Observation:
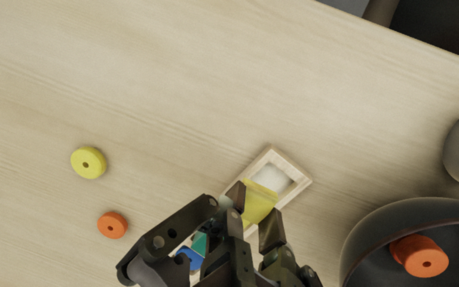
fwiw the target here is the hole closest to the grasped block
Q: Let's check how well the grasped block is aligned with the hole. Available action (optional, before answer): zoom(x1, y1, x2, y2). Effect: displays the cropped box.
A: zoom(180, 80, 330, 230)
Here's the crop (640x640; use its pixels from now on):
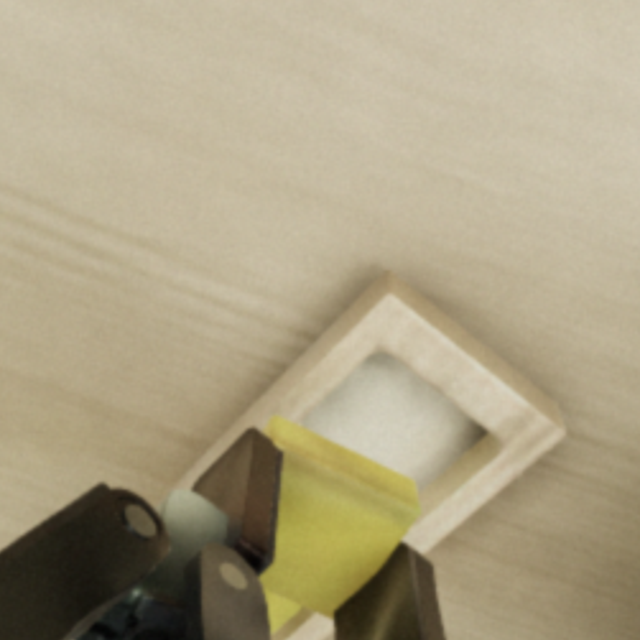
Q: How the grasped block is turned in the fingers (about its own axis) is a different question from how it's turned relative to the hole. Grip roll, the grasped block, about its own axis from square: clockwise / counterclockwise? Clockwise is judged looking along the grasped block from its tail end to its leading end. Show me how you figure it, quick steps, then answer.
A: Across its leading end, its midline runs from (236, 470) to (377, 536)
Square in the fingers, that would run from (246, 458) to (366, 547)
So it's rolled about 13° counterclockwise
So: Counterclockwise
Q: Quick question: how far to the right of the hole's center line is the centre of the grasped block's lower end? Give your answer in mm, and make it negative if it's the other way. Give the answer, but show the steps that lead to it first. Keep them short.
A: Leading end at (307, 503), hole at (385, 450)
Gap along the axis ≈ 32.7 mm
Pushed straight in, it lands at (314, 419)
Its miss has a component of 72.3 px left
Scale that way ≈ 4.3 px/mm
Offset = 72.3 / 4.3 = 16.8 mm
So: -16.8
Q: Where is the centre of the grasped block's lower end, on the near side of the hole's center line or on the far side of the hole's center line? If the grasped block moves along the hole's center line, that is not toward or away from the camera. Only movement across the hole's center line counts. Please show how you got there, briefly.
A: Leading end at (307, 503), hole at (385, 450)
Gap along the axis ≈ 32.7 mm
Pushed straight in, it lands at (314, 419)
Its miss has a component of 28.4 px to the near side
Scale that way ≈ 3.64 px/mm
Offset = 28.4 / 3.64 = 7.8 mm
So: Near side
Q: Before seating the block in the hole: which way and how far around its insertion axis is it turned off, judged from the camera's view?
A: counterclockwise 12°
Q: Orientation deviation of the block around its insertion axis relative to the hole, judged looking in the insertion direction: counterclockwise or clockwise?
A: counterclockwise
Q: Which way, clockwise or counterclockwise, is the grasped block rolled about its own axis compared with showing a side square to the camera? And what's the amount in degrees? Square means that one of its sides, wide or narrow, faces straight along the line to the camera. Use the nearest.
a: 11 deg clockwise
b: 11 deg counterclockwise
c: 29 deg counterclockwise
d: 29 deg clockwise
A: d
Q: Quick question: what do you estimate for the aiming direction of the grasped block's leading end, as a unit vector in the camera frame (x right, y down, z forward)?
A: [0.08, -0.38, 0.92]
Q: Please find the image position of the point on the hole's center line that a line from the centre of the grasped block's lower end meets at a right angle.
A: (389, 538)
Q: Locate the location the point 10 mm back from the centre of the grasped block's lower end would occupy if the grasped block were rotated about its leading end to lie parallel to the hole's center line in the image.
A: (305, 534)
